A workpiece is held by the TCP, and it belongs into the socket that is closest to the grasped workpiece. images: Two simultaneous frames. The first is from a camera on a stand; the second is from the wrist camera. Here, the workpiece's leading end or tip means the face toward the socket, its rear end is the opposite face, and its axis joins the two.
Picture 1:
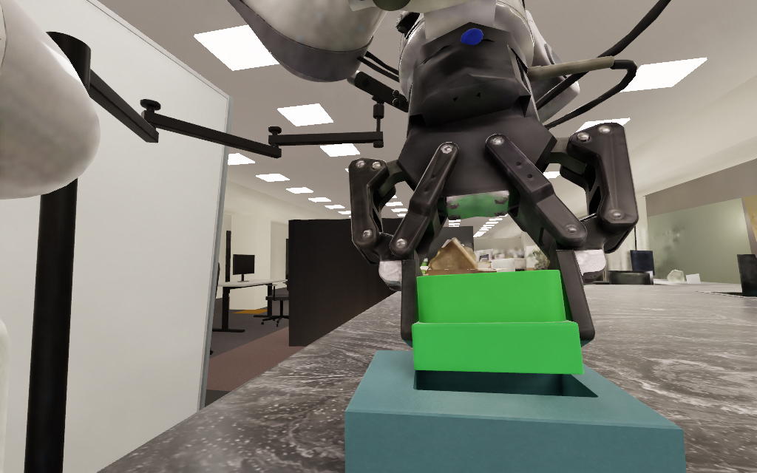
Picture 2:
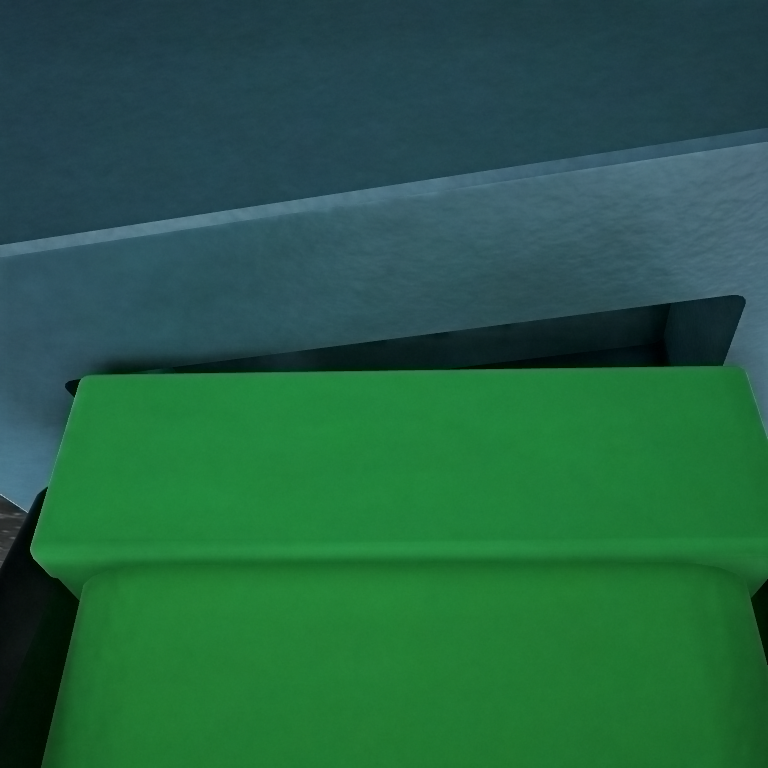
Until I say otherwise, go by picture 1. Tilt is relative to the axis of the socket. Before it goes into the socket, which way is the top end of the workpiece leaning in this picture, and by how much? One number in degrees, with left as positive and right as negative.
3°
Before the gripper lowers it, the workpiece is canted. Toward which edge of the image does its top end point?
Left
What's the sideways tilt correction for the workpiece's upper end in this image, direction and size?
Right, 3°
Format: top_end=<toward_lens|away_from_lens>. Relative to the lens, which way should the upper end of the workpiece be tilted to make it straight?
top_end=toward_lens
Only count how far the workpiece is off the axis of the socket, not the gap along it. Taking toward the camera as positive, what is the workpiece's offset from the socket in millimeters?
-2 mm
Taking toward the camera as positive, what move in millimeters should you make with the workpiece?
2 mm
